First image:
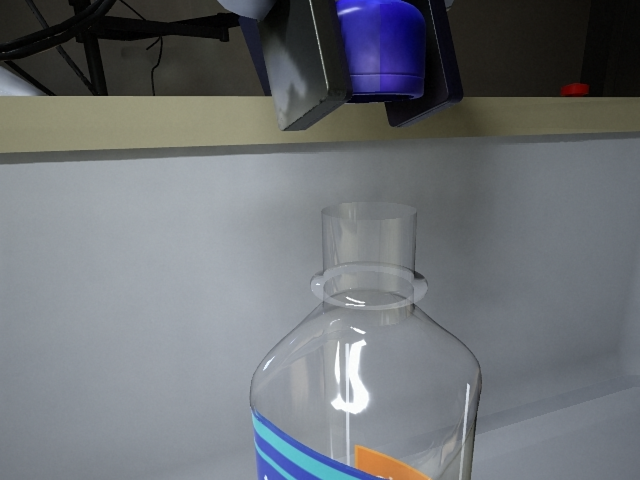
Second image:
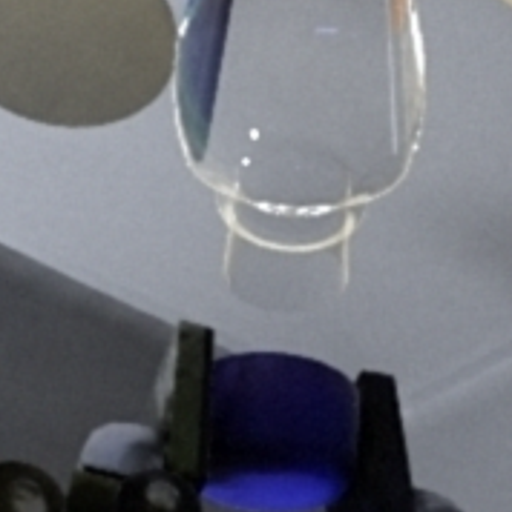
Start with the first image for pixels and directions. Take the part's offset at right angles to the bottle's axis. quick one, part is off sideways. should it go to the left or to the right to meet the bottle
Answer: to the right
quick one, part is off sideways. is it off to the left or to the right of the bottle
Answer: to the left
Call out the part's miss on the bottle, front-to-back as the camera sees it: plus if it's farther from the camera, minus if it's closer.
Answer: +1.3 mm
